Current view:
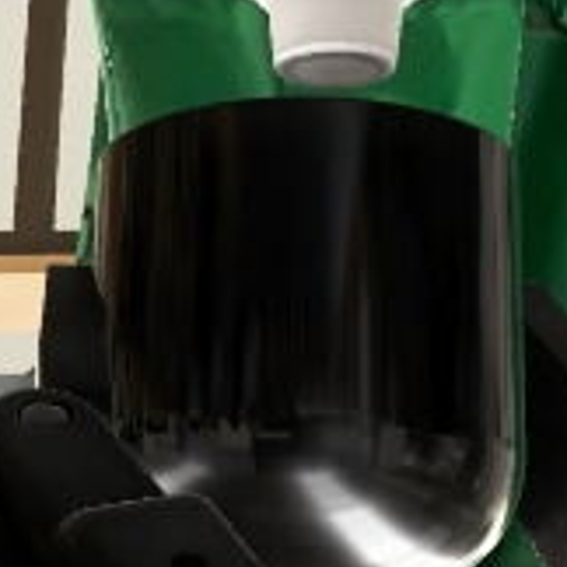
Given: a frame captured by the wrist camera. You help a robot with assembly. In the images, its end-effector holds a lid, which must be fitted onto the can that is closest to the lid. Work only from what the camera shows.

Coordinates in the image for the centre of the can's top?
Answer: (334,71)
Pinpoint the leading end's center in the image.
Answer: (302,177)
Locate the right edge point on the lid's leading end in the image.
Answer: (516,177)
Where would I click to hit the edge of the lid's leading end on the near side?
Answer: (300,94)
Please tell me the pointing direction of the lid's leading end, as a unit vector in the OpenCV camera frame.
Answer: [0.06, -0.95, 0.31]
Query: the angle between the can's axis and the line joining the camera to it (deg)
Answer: 70°
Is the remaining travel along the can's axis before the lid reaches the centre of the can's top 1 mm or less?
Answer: no
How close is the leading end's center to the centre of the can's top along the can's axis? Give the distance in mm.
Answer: 13.2 mm
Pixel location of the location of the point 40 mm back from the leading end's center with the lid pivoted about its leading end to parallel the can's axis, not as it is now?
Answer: (297,491)
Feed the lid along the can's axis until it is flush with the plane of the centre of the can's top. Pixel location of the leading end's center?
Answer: (304,80)
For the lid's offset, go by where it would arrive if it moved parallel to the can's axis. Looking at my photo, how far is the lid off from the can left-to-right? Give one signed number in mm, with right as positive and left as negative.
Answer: -3.9 mm
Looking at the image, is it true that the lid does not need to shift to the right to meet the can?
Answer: No
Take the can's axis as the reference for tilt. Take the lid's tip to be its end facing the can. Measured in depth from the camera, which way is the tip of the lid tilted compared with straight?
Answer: Away from the camera
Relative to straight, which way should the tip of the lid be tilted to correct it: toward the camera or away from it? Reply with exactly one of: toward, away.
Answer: toward
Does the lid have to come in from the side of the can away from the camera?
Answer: Yes
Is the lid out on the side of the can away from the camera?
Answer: Yes
